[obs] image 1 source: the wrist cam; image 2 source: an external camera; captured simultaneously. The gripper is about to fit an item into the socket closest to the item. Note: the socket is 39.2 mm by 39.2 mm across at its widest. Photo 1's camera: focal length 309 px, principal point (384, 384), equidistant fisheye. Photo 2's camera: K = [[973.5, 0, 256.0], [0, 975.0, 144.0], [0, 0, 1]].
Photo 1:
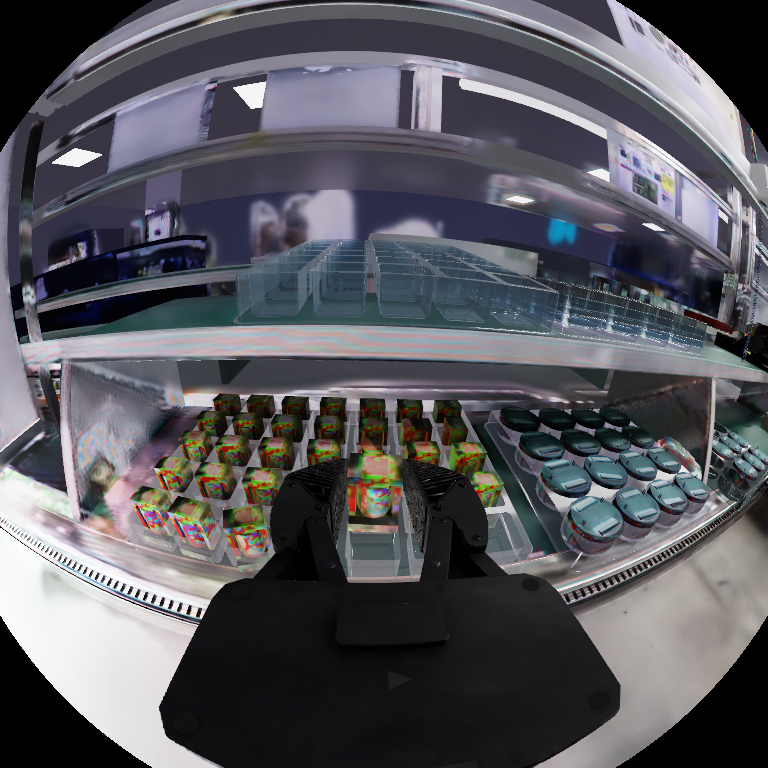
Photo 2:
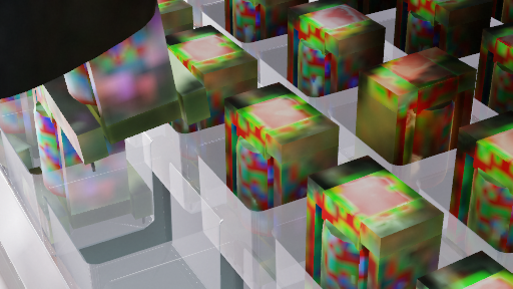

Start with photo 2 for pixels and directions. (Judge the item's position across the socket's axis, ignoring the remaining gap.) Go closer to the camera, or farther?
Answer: Closer.
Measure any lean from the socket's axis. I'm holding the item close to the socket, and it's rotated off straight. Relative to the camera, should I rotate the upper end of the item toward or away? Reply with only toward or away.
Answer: away
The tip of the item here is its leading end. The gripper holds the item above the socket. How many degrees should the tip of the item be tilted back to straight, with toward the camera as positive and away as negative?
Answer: +2.5°
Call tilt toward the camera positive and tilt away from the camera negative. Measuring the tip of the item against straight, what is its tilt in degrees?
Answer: -2.5°
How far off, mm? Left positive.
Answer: -1.9 mm
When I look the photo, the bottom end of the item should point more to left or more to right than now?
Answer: left
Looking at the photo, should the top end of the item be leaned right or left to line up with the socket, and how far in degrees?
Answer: Right, 7.6°
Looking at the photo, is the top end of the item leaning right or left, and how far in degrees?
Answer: Left, 7.6°
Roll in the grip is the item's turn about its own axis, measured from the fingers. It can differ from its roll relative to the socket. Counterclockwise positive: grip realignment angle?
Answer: +2.4°
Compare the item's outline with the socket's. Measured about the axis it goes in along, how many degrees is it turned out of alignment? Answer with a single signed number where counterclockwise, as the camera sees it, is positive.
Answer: -2.2 degrees
